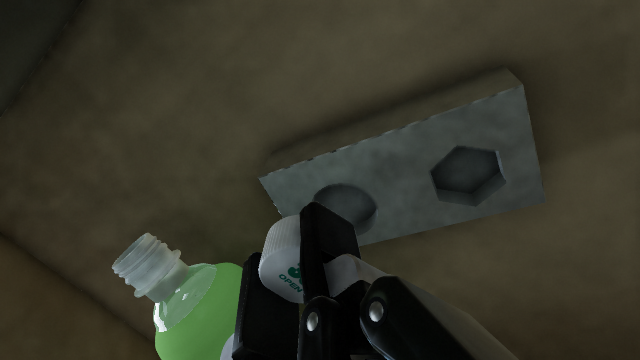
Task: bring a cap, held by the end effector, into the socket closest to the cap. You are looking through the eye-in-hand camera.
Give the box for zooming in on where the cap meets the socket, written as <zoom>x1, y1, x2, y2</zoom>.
<zoom>210, 90, 440, 320</zoom>
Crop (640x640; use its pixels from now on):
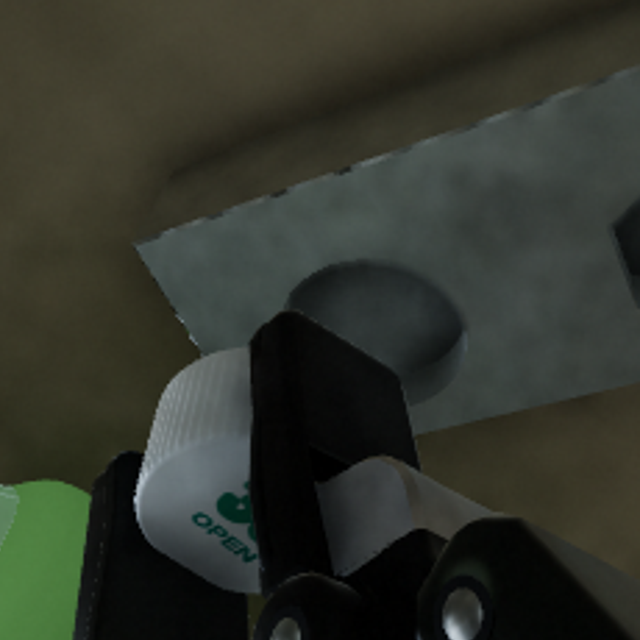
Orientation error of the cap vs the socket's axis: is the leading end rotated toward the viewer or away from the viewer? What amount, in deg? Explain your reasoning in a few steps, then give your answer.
If it were straight, the cap would be seen about 45° from end-on
It's seen about 45° from end-on
Its rear end leans 45 - 45 = 0°
So: 0°
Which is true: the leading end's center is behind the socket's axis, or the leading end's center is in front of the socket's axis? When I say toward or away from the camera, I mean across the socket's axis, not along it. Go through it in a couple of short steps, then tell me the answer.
Leading end at [265, 430], socket at [371, 338]
Gap along the axis ≈ 32.3 mm
Pushed straight in, it lands at [304, 295]
Its miss has a component of 27.3 px toward the viewer
Scale that way ≈ 4.83 px/mm
Offset = 27.3 / 4.83 = 5.7 mm
So: In front
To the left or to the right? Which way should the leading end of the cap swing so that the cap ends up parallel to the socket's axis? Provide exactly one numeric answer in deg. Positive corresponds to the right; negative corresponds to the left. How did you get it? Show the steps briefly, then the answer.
Leading end at [265, 430]
10 mm back along its center line: [258, 486]
If it were straight, that would be at [250, 484]
The difference has a component of 7.7 px to the right
At about 7.79 px/mm, that's 7.7 / 7.79 = 1.0 mm
Its rear end leans asin(1.0 / 10) = 6° that way, so its leading end points to the left
So: 6
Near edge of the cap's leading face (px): [281, 347]
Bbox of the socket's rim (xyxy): [279, 260, 466, 409]
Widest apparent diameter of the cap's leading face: 219 px
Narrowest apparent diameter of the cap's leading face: 157 px
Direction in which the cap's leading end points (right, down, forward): [0.07, -0.56, 0.82]
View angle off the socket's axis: 38°
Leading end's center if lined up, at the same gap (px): [346, 480]
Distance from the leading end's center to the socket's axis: 13.6 mm
